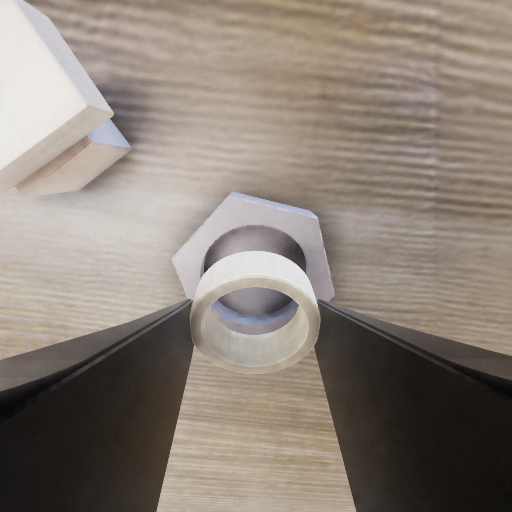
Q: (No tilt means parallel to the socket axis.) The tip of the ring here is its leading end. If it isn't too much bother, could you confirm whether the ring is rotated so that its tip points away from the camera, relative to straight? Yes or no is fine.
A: No

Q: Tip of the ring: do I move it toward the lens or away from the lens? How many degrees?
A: Away from the lens, 11.0°

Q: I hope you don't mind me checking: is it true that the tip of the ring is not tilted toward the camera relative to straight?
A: No

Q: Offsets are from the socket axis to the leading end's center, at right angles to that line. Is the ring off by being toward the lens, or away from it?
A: Away from the lens, 2.3 mm.

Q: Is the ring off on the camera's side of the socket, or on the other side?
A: the other side
